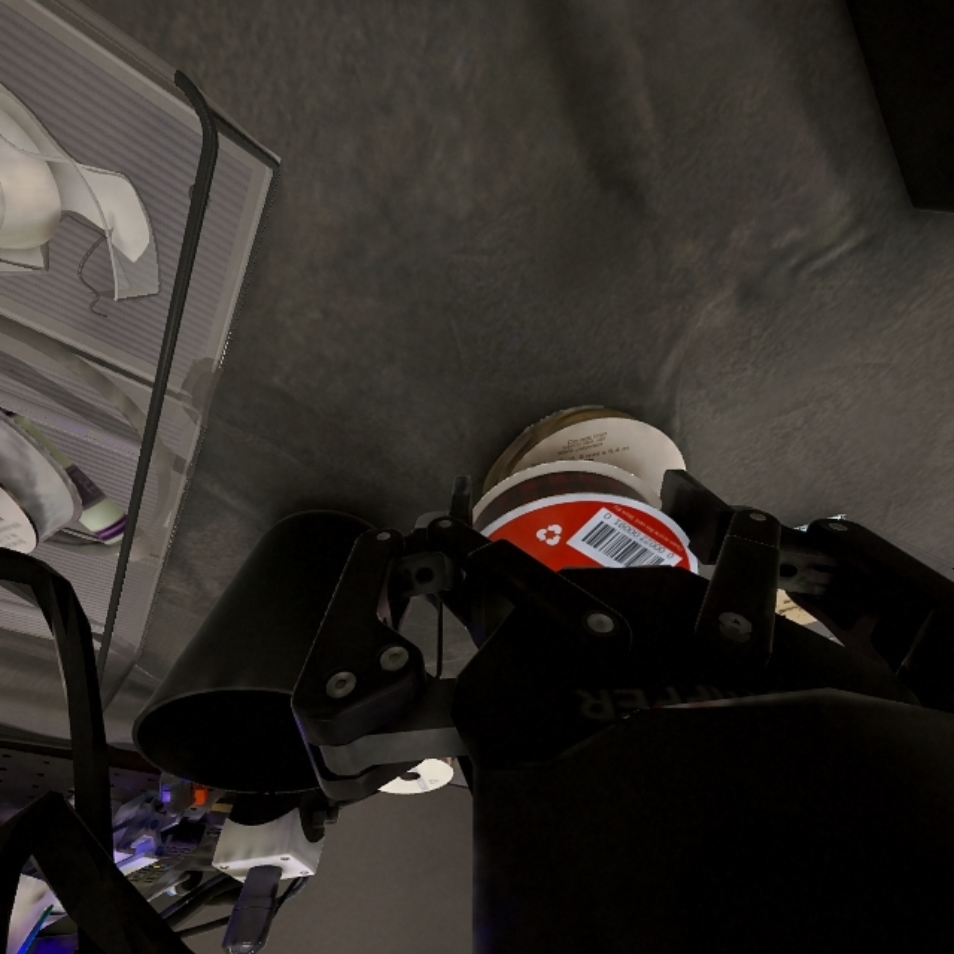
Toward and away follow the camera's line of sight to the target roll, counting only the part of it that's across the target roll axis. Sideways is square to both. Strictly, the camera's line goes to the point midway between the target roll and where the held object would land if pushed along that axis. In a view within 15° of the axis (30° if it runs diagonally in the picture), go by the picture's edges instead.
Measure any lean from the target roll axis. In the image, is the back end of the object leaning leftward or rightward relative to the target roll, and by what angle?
Leftward, 4°
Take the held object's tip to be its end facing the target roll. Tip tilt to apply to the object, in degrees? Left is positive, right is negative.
+4°
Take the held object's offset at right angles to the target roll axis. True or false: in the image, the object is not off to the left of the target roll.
False
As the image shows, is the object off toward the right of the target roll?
No
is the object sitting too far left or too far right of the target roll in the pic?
too far left
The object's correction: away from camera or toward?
Toward the camera.
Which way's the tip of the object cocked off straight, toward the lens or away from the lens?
Away
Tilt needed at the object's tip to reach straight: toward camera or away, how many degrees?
Toward, 5°
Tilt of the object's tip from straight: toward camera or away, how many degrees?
Away, 5°
